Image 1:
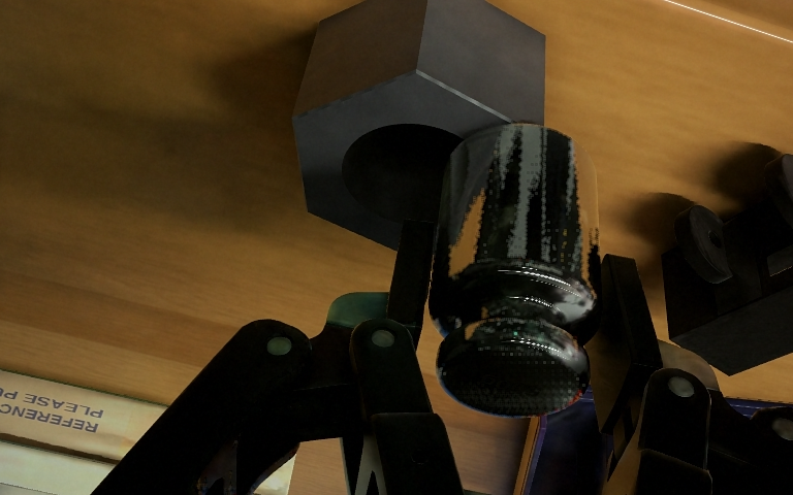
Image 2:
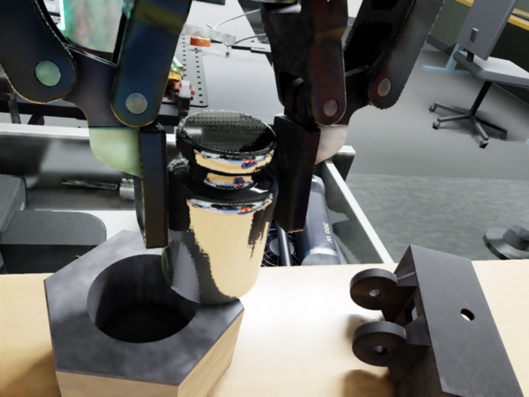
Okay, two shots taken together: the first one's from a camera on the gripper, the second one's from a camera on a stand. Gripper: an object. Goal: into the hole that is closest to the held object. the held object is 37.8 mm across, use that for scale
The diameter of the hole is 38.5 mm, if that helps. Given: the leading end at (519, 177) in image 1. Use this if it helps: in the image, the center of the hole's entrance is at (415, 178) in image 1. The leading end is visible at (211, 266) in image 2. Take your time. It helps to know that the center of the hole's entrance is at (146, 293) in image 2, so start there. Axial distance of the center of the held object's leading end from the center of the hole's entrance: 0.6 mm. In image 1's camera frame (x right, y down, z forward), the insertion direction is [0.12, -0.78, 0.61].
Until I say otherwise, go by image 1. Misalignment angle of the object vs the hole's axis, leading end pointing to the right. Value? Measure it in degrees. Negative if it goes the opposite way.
0
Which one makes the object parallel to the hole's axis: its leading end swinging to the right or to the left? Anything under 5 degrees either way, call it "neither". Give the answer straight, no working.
neither
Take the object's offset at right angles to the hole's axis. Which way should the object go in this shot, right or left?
It should go left.
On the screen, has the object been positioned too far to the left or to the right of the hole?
It has been positioned too far to the right.
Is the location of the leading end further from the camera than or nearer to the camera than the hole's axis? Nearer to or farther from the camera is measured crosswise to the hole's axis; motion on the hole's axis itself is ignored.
nearer
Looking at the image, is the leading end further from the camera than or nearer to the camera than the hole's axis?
nearer
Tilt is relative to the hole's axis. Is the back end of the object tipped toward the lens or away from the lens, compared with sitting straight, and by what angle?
Toward the lens, 2°
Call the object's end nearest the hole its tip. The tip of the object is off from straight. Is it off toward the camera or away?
away
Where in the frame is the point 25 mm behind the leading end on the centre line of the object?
(516, 254)
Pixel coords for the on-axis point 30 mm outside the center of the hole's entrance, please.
(401, 271)
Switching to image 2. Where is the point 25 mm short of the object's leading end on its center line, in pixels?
(217, 217)
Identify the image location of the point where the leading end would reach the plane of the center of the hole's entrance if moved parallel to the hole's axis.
(210, 267)
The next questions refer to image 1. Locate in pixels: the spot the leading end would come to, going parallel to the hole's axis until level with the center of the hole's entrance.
(519, 175)
